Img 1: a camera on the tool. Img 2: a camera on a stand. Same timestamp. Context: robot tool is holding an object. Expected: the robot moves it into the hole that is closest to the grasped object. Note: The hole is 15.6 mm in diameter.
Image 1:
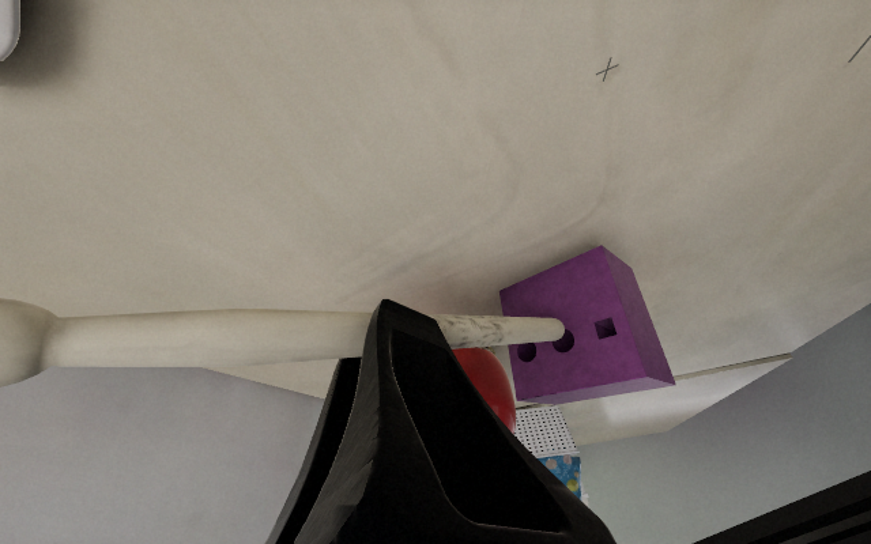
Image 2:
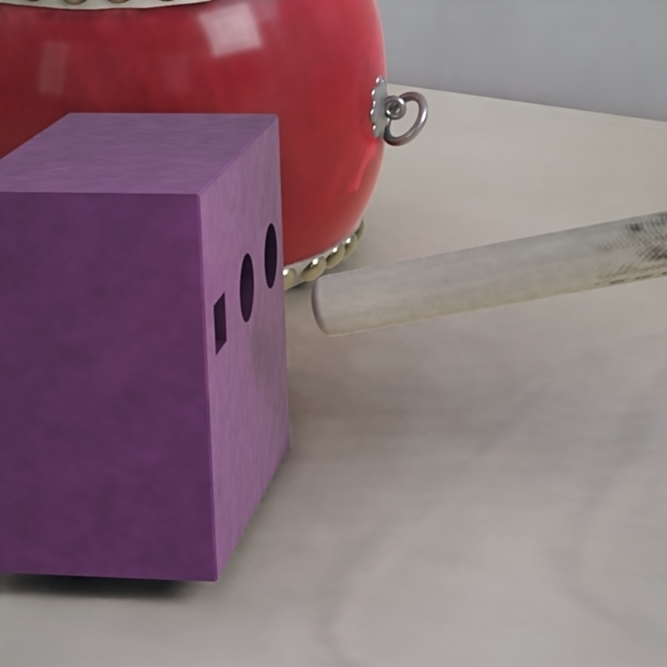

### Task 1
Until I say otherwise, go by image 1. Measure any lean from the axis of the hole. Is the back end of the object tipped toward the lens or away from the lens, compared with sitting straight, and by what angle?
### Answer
Toward the lens, 9°
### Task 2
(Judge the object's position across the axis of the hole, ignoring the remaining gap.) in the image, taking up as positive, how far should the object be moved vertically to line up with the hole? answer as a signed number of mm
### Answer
-5.2 mm
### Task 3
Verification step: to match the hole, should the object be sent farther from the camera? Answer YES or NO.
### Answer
YES
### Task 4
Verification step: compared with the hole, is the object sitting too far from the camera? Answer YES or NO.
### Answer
NO
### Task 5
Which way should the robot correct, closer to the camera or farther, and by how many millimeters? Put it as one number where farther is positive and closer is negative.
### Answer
+2.5 mm
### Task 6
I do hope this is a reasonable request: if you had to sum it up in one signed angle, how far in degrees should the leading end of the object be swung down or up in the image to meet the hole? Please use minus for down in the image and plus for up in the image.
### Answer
-9°
